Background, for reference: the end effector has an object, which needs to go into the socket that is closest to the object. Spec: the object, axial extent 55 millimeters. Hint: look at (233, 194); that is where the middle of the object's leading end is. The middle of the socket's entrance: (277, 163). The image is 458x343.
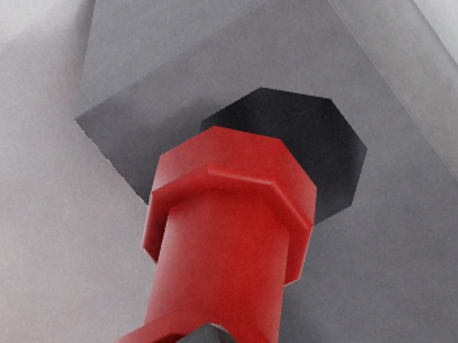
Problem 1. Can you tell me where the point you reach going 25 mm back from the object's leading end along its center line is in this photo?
(211, 320)
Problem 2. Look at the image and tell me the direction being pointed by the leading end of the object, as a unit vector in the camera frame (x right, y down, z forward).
[0.11, -0.55, 0.83]
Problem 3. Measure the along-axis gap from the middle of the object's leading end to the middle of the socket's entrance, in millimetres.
12 mm
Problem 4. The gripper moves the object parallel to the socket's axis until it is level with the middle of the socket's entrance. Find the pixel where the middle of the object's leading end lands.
(234, 139)
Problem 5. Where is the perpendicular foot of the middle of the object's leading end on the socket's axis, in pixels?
(279, 219)
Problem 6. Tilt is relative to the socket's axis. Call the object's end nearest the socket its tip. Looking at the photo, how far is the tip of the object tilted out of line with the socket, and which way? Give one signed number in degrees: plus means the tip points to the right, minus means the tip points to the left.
4.7°
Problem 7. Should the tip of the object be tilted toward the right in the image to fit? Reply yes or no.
no
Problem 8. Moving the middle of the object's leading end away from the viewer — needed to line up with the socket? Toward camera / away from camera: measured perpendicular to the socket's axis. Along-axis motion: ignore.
Yes
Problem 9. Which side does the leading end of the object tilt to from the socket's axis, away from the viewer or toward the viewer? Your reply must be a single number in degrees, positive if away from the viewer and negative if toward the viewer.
0.9
